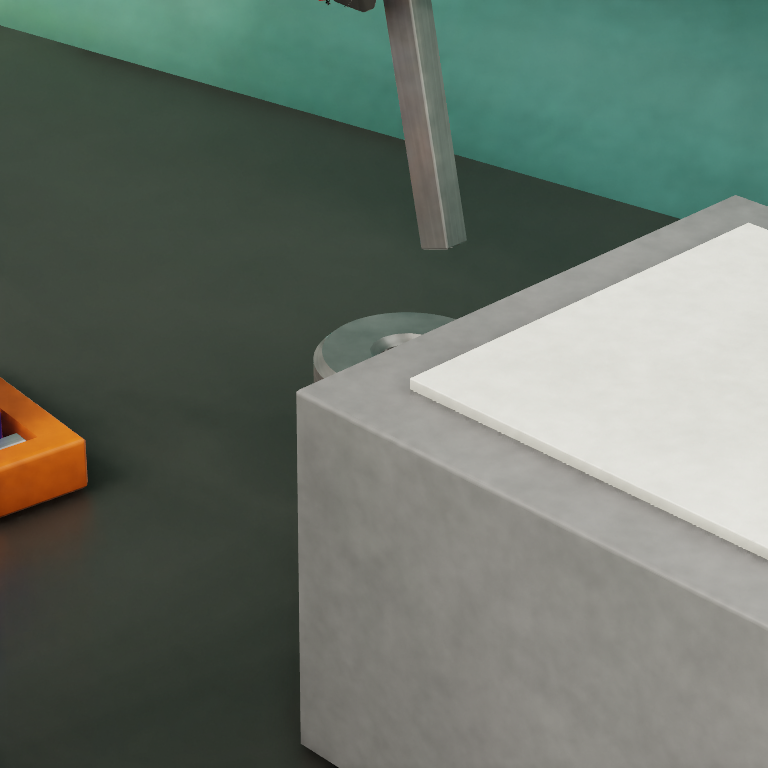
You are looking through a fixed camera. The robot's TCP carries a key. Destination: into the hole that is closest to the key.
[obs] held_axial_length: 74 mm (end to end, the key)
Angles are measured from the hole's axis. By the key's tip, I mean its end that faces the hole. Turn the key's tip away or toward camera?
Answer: away
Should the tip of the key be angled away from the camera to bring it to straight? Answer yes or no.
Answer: yes
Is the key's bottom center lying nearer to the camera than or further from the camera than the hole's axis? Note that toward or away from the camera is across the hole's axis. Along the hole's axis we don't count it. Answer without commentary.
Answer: Further
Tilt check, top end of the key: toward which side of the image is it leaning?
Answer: Left
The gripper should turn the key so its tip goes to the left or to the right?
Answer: So the tip goes to the left.
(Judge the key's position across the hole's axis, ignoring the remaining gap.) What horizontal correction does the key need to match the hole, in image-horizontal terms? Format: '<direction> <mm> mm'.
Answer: left 7.9 mm
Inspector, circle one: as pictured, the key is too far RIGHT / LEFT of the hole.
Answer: Right
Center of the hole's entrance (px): (408, 350)
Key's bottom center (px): (444, 245)
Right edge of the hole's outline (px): (443, 351)
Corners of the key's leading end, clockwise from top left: (419, 250), (440, 241), (468, 241), (447, 250)
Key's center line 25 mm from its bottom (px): (428, 137)
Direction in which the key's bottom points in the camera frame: [0.15, 0.96, 0.25]
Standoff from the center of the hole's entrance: 26.1 mm
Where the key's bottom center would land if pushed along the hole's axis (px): (442, 348)
